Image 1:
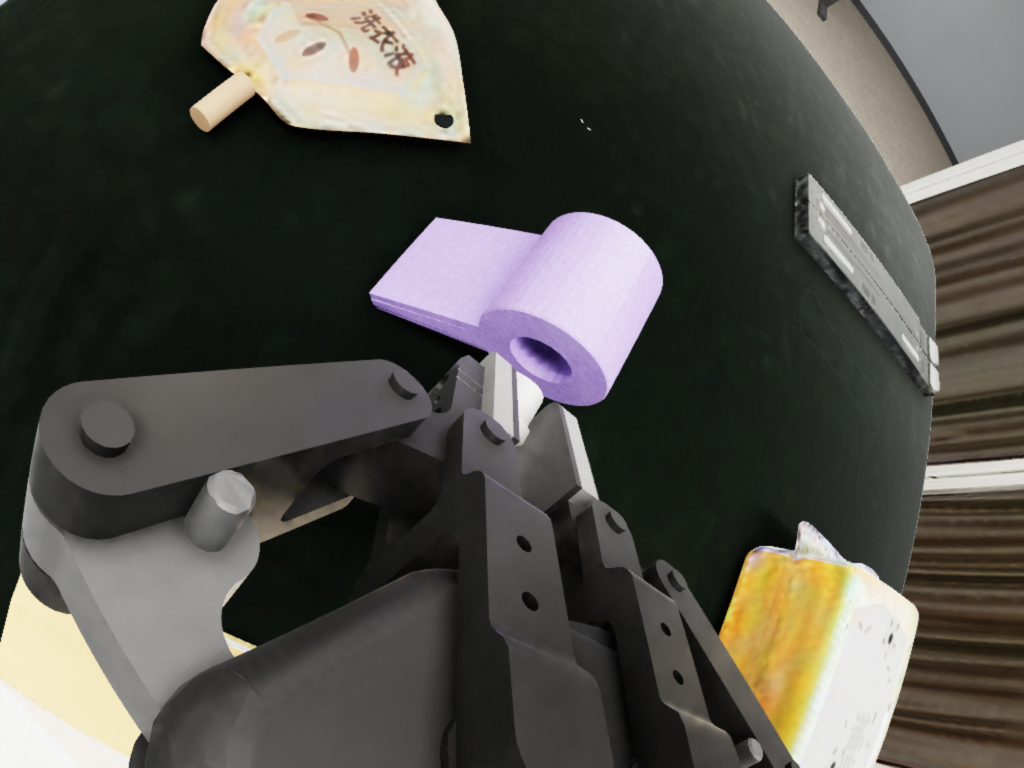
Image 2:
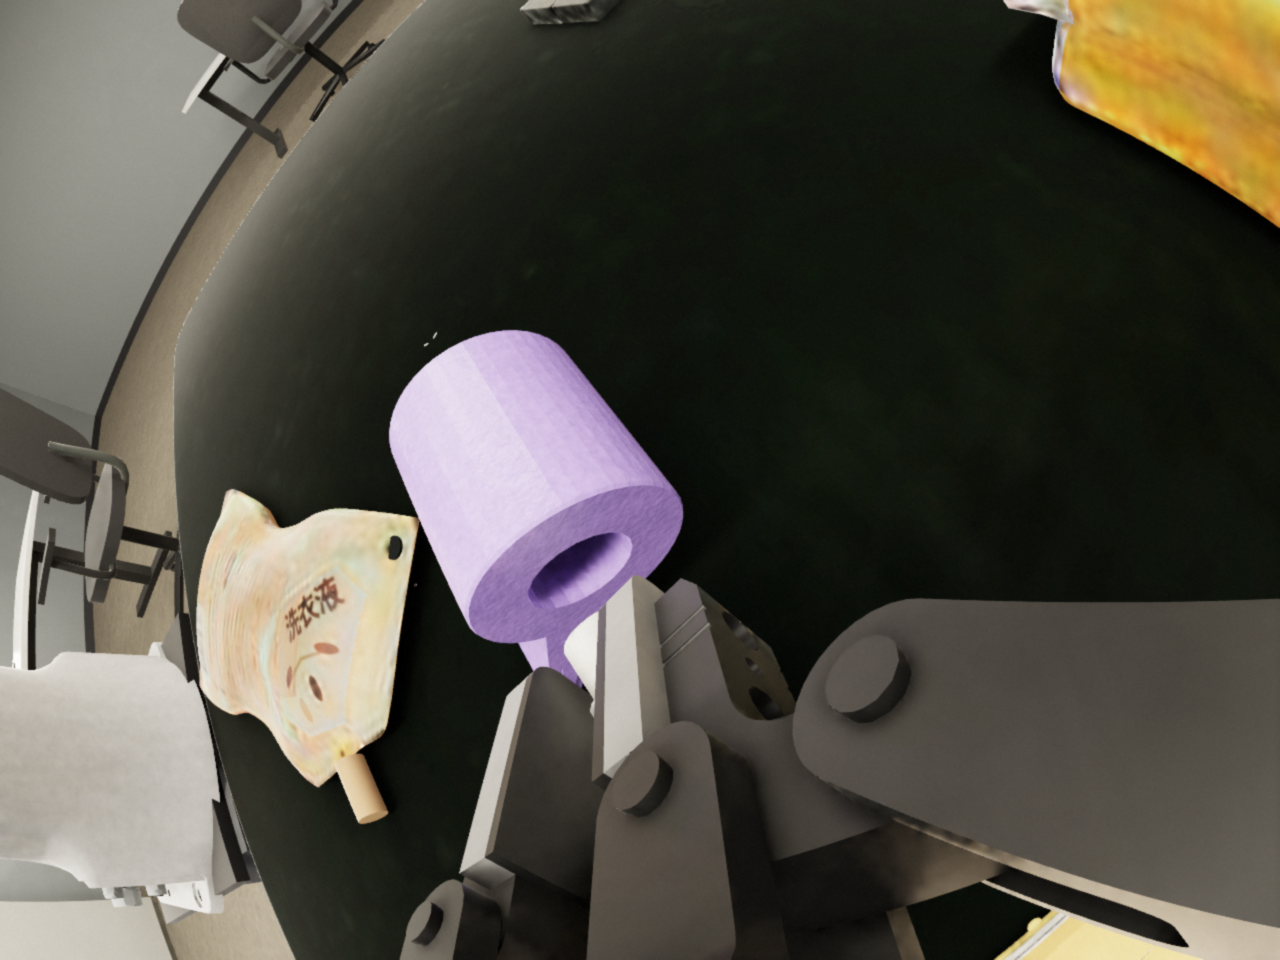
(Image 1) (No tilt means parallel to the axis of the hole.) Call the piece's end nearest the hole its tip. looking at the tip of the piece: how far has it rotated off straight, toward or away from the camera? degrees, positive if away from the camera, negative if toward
-2°
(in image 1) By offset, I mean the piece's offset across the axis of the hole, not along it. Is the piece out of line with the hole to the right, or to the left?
left
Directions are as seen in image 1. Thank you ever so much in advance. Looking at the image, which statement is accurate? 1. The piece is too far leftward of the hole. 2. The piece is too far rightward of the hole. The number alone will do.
1
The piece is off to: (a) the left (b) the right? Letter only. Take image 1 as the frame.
a
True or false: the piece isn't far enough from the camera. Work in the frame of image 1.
True
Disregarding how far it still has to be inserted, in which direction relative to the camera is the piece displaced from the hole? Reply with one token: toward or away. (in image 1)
toward
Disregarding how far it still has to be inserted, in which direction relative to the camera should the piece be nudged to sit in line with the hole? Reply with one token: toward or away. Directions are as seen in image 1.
away
